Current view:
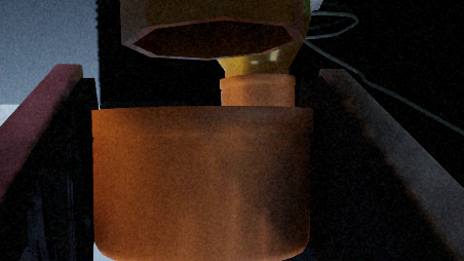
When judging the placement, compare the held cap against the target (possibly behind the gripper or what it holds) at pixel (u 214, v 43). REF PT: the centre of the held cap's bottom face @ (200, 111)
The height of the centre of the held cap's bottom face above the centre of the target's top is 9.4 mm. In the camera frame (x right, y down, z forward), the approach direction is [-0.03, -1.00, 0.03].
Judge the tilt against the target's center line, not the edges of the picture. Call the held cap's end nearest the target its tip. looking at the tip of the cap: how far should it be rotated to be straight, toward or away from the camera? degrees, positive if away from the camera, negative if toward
+3°
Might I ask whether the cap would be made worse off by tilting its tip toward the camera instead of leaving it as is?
Yes
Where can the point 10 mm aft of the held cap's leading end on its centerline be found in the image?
(201, 182)
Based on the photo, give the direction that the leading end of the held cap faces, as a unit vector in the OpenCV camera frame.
[-0.01, -1.00, -0.03]
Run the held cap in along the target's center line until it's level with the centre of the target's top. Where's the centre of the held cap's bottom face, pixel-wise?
(198, 44)
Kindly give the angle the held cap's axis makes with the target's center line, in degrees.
3
